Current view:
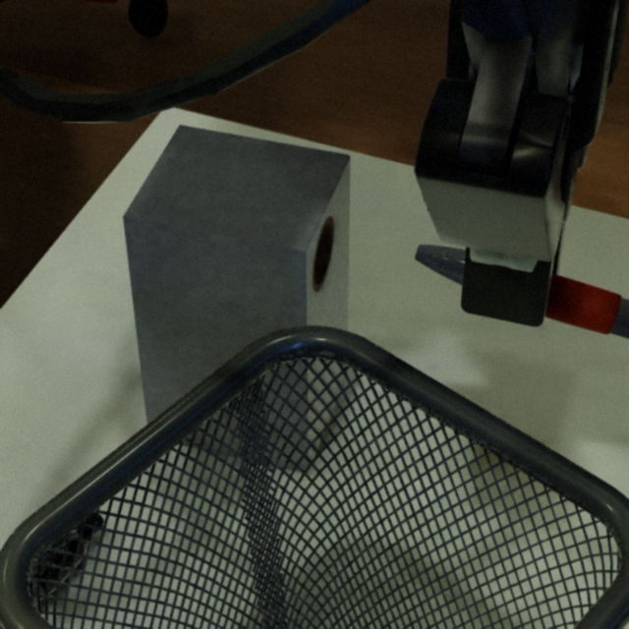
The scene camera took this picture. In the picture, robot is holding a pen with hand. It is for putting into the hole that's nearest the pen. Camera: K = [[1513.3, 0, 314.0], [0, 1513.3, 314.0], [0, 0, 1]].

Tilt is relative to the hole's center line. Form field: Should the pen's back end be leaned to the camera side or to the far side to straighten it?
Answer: The back end should be leaned 6° to the camera side.
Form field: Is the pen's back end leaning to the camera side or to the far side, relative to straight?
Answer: The back end leans 6° to the far side.
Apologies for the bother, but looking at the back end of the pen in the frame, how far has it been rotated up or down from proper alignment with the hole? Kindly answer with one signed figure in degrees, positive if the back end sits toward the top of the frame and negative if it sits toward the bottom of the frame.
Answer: -7°
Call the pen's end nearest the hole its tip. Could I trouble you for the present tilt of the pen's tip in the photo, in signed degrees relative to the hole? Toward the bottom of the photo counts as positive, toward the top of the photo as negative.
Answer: -7°
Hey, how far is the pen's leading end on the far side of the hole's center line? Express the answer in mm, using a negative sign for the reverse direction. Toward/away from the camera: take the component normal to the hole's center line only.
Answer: 3.7
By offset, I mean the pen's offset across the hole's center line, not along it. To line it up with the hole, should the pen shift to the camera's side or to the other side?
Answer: the camera's side
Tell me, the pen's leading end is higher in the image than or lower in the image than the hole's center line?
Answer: higher
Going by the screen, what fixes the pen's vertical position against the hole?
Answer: Bring it lower
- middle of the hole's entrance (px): [323, 254]
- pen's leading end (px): [416, 251]
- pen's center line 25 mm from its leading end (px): [507, 280]
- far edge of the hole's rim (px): [330, 255]
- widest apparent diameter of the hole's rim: 64 px
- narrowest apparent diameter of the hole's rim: 14 px
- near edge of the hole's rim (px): [316, 253]
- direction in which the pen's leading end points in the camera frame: [-0.95, -0.31, 0.11]
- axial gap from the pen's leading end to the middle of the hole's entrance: 23.8 mm
